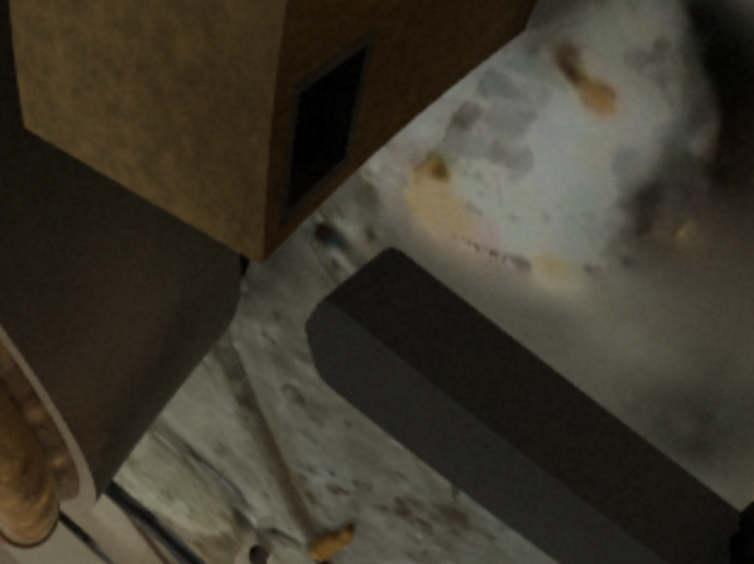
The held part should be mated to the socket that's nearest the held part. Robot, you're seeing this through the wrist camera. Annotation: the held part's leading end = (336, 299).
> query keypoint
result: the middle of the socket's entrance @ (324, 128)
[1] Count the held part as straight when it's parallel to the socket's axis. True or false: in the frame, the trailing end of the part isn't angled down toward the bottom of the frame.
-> False
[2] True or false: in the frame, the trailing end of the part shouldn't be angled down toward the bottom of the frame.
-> True
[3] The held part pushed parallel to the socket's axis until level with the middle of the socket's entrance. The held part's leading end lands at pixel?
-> (274, 264)
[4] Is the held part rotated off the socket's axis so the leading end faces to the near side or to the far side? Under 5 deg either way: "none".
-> Far side
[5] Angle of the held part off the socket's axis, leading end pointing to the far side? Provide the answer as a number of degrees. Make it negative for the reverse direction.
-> 6
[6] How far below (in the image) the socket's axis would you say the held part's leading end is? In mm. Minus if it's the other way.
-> 18
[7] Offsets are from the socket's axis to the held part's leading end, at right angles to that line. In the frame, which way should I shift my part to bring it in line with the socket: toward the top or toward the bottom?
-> top
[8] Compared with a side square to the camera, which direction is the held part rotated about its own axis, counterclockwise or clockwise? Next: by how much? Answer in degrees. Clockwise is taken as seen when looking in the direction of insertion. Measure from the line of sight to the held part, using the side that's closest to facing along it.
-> Clockwise, 31 deg
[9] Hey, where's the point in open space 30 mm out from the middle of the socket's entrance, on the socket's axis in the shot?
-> (523, 236)
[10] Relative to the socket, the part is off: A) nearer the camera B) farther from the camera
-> B
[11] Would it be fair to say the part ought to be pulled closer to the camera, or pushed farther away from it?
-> pulled
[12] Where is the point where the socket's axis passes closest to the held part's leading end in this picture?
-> (391, 164)
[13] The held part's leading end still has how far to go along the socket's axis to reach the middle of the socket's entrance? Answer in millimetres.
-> 11 mm
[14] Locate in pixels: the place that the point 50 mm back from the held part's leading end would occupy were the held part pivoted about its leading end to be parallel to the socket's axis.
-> (660, 480)
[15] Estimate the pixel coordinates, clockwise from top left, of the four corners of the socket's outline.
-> (300, 93), (367, 45), (344, 157), (287, 211)
